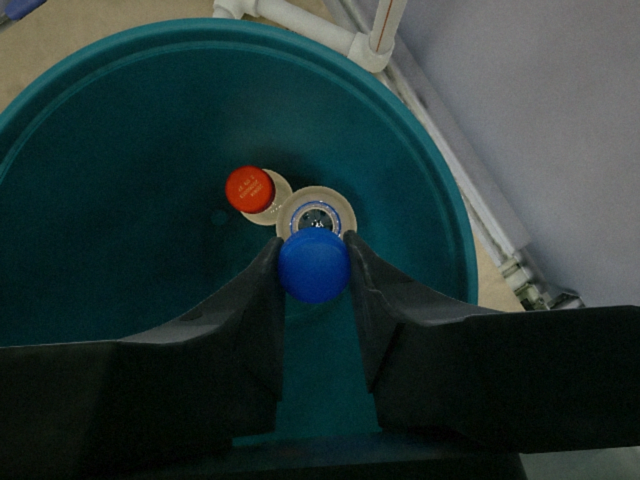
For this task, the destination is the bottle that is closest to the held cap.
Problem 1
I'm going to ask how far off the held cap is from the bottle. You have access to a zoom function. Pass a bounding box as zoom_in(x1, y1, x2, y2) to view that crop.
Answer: zoom_in(220, 170, 370, 320)
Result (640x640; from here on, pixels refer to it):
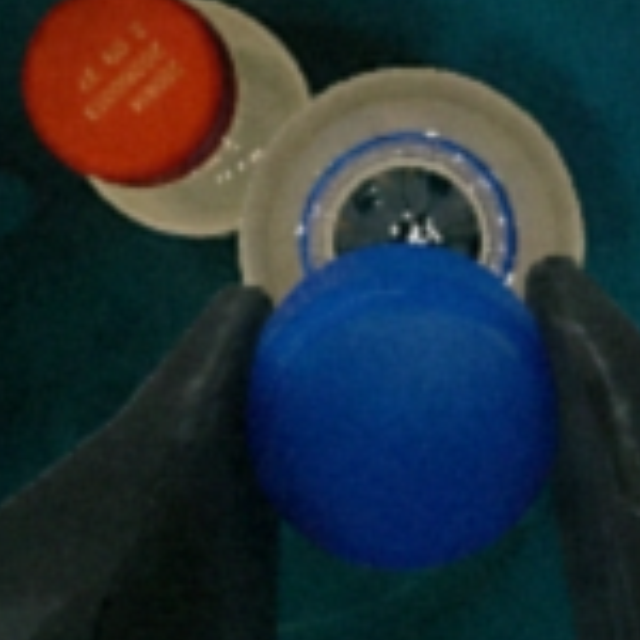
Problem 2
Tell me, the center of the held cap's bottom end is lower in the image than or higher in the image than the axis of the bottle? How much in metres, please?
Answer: Lower, 0.0154 m
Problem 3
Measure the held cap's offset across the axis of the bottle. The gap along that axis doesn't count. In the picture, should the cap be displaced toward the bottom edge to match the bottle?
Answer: No
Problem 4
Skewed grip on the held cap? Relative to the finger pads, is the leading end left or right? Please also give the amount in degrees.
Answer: Left, 1.4°
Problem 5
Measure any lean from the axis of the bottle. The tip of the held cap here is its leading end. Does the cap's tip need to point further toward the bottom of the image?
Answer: Yes
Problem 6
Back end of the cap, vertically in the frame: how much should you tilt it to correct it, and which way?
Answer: 13.4°, up
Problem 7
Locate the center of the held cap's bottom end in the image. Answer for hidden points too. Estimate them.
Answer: (401, 387)
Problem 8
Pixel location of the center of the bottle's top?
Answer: (406, 240)
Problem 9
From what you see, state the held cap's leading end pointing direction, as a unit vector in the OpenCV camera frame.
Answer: [-0.04, -0.27, 0.96]
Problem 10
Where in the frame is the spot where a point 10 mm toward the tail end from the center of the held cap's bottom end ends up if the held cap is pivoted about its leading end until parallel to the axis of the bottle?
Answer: (399, 398)
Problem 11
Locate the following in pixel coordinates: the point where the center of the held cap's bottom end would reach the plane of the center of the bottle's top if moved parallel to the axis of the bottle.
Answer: (407, 356)
